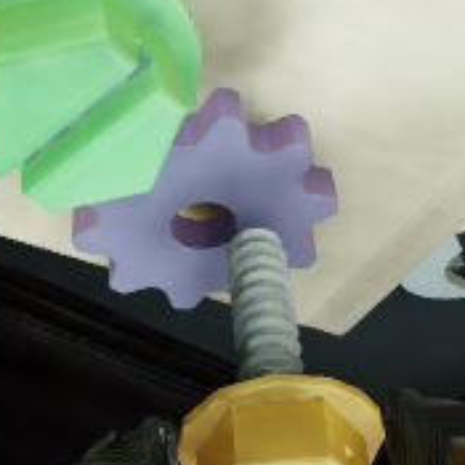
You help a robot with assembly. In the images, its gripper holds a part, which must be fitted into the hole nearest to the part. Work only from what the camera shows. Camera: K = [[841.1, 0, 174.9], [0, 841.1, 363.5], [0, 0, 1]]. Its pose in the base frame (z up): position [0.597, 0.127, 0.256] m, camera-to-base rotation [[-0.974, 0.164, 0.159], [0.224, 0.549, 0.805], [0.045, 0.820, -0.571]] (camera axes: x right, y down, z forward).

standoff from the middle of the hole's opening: 0.0040 m
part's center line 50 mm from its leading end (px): (278, 452)
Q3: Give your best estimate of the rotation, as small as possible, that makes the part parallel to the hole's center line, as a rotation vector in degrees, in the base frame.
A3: [-6, 0, 0]
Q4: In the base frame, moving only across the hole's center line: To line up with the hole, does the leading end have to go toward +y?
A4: no
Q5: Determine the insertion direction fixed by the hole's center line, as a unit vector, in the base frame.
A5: [0.00, 0.00, -1.00]
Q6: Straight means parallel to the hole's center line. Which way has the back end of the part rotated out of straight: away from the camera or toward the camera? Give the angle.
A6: Toward the camera, 6°
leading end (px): (253, 246)
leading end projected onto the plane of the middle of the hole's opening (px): (251, 232)
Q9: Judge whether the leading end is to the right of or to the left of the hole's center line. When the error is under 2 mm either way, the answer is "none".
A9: right
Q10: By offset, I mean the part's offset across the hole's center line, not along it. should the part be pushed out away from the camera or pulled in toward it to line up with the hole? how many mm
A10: pulled in toward the camera, 3.2 mm
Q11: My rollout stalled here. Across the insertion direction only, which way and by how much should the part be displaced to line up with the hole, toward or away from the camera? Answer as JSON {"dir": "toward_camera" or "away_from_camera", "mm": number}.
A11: {"dir": "toward_camera", "mm": 3.2}
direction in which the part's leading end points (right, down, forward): [-0.02, -0.76, 0.65]
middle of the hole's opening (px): (203, 227)
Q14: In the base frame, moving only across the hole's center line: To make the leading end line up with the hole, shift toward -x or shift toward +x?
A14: +x
